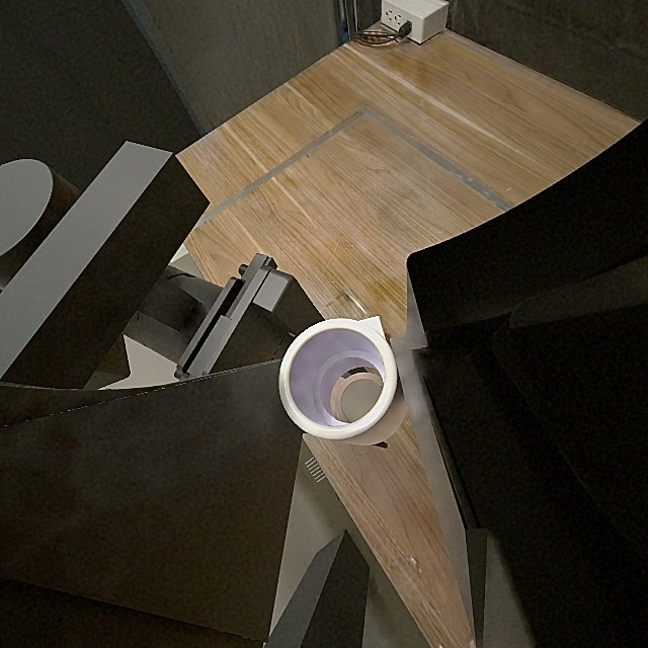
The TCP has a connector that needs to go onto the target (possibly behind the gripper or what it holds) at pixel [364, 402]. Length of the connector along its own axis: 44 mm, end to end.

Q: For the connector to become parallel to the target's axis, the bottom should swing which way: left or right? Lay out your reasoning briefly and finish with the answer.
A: Bottom at [363, 400]
30 mm back along its center line: [345, 384]
If it were straight, that would be at [357, 390]
The difference has a component of 11.6 px left
At about 3.22 px/mm, that's 11.6 / 3.22 = 3.6 mm
Its upper end leans asin(3.6 / 30) = 7° that way, so its bottom points right
Answer: left
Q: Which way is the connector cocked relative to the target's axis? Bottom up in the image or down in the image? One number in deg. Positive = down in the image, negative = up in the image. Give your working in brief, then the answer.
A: Bottom at [363, 400]
30 mm back along its center line: [345, 384]
If it were straight, that would be at [357, 390]
The difference has a component of 6.1 px up in the image
At about 3.27 px/mm, that's 6.1 / 3.27 = 1.9 mm
Its upper end leans asin(1.9 / 30) = 4° that way, so its bottom points down in the image
Answer: 4
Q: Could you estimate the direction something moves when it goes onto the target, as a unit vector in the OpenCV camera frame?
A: [0.18, 0.34, 0.92]
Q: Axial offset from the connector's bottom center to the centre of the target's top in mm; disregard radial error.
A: Hard to tell when looking along the axis: probably 4 to 18 mm. A look from the side would settle it.
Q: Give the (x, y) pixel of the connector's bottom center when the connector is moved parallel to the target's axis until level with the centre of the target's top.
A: [365, 402]
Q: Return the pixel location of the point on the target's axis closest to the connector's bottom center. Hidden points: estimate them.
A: [362, 399]
